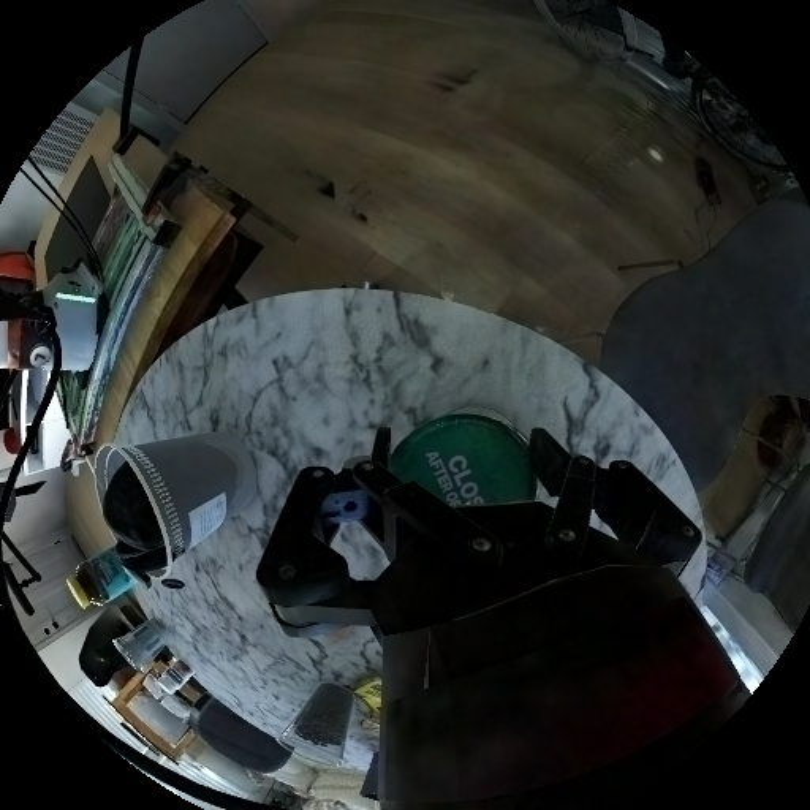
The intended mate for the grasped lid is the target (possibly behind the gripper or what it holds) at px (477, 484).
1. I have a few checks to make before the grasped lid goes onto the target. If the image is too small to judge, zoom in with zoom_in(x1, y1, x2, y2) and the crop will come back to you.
zoom_in(300, 340, 600, 640)
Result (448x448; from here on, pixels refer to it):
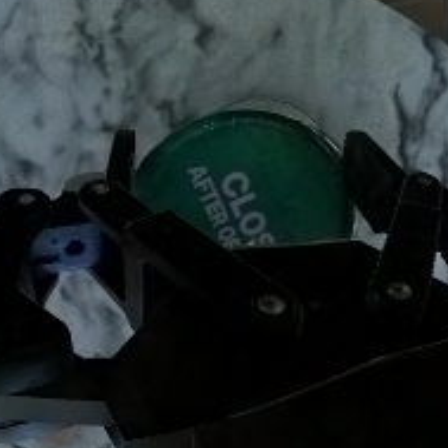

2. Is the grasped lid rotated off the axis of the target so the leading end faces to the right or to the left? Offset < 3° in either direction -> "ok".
Left

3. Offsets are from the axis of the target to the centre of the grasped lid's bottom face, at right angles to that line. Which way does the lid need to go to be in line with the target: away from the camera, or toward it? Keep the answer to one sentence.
It needs to go away from the camera.

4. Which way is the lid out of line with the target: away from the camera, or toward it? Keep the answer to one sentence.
It is out of line toward the camera.

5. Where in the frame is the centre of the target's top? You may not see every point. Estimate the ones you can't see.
[264, 215]

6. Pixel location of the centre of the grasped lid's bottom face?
[239, 224]

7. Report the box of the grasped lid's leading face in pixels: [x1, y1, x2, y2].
[121, 108, 347, 324]

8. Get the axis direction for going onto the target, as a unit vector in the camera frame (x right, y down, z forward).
[0.18, -0.12, 0.98]

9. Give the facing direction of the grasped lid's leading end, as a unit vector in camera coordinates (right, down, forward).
[-0.01, -0.06, 1.00]

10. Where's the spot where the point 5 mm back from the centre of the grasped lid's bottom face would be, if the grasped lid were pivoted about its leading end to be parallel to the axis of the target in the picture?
[239, 229]

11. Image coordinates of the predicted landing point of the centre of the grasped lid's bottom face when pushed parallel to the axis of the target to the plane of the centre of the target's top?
[239, 204]
